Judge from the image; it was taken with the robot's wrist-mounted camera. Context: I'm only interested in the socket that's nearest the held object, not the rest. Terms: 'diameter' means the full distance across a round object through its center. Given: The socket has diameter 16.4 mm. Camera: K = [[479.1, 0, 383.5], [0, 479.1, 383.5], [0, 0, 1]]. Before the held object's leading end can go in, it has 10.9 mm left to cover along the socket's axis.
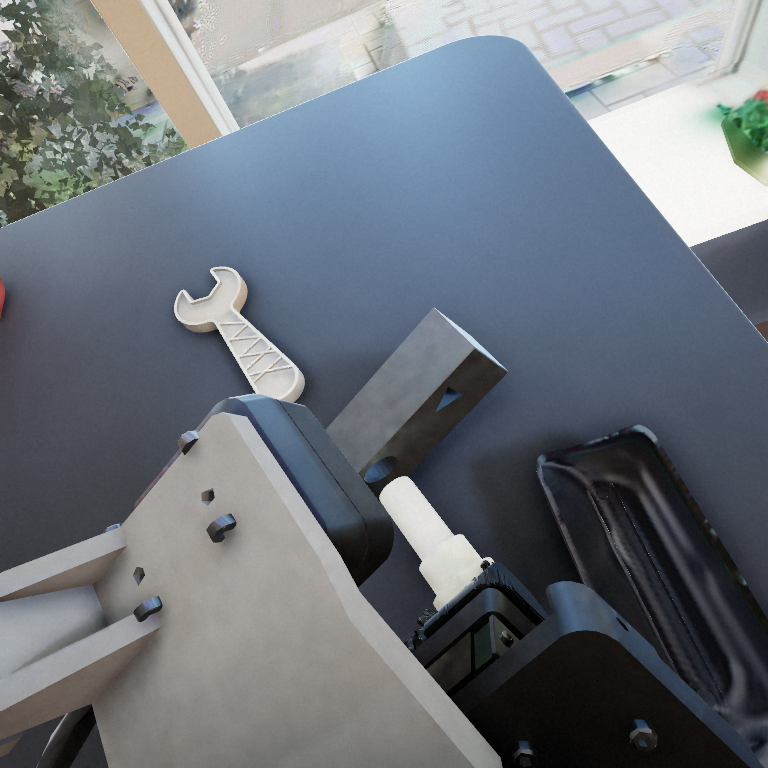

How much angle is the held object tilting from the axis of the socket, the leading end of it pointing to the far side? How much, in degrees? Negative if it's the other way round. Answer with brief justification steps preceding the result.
If it were straight, the held object would be seen about 67° from end-on
It's seen about 68° from end-on
Its tail end leans 68 - 67 = 1° to the far side, so its leading end points to the near side
=> -1
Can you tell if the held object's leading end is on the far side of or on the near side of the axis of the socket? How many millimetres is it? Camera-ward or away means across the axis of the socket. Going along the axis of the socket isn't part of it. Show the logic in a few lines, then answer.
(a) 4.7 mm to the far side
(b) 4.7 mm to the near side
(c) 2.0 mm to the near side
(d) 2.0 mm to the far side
Leading end at [393, 487], socket at [381, 469]
Gap along the axis ≈ 10.9 mm
Pushed straight in, it lands at [379, 467]
Its miss has a component of 2.0 px to the near side
Scale that way ≈ 1.02 px/mm
Offset = 2.0 / 1.02 = 2.0 mm
=> c
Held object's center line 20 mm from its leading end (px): [422, 526]
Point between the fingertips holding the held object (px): [480, 600]
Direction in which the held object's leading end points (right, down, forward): [-0.55, -0.65, 0.53]
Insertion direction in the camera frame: [-0.53, -0.65, 0.55]
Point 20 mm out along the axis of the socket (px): [406, 506]
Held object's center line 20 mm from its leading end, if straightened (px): [421, 527]
